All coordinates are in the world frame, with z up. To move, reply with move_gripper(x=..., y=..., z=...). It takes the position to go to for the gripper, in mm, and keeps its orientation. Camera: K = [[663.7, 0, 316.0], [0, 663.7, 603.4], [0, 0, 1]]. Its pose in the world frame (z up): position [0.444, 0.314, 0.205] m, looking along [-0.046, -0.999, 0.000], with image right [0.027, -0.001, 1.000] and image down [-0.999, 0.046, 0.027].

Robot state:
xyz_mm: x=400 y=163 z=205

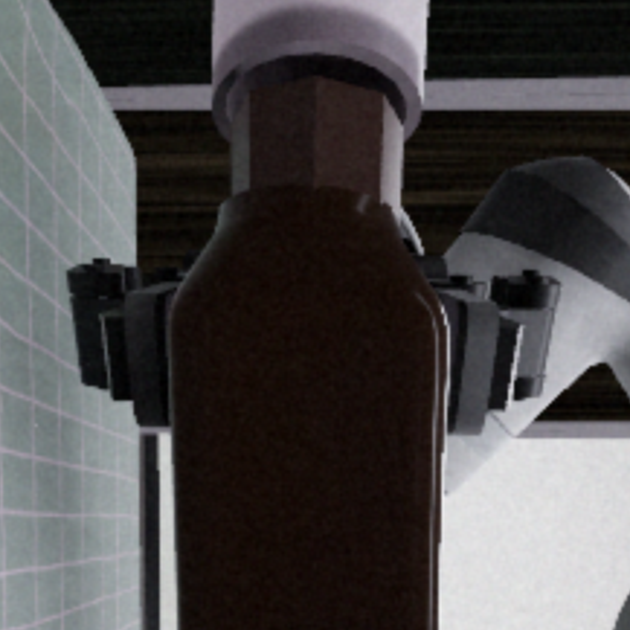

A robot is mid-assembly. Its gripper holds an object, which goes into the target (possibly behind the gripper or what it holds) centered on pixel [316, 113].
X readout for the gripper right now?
400
